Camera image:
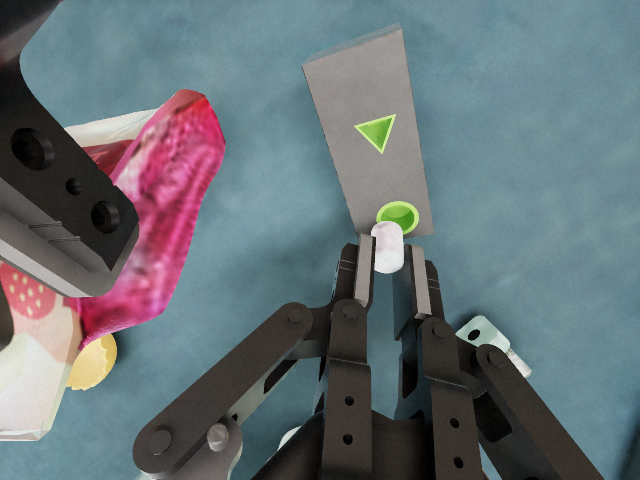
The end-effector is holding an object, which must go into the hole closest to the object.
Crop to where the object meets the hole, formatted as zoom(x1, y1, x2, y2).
zoom(340, 190, 440, 290)
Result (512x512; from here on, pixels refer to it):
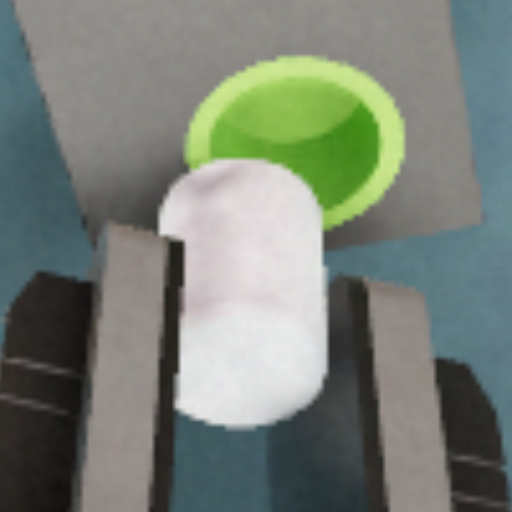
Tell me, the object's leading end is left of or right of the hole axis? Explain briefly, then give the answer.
Leading end at [240, 213], hole at [294, 148]
Gap along the axis ≈ 2.0 mm
Pushed straight in, it lands at [239, 200]
Its miss has a component of 57.8 px left
Scale that way ≈ 10.91 px/mm
Offset = 57.8 / 10.91 = 5.3 mm
So: left
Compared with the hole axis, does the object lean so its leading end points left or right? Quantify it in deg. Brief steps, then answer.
Leading end at [240, 213]
20 mm back along its center line: [238, 365]
If it were straight, that would be at [246, 353]
The difference has a component of 9.4 px left
At about 11.95 px/mm, that's 9.4 / 11.95 = 0.8 mm
Its back end leans asin(0.8 / 20) = 2° that way, so its leading end points right
So: right, 2°
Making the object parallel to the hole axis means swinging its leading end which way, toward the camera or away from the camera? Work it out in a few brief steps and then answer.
If it were straight, the object would be seen about 37° from end-on
It's seen about 40° from end-on
Its back end leans 40 - 37 = 3° away from the camera, so its leading end points toward the camera
So: away
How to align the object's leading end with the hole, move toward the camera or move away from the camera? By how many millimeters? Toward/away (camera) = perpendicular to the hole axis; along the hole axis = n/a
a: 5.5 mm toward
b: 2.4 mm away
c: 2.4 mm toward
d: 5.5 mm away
a
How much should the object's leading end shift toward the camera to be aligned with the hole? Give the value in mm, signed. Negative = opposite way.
5.5
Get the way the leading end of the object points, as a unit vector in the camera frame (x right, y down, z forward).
[0.16, -0.67, 0.73]
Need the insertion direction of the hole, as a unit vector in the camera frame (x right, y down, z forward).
[0.13, -0.61, 0.78]
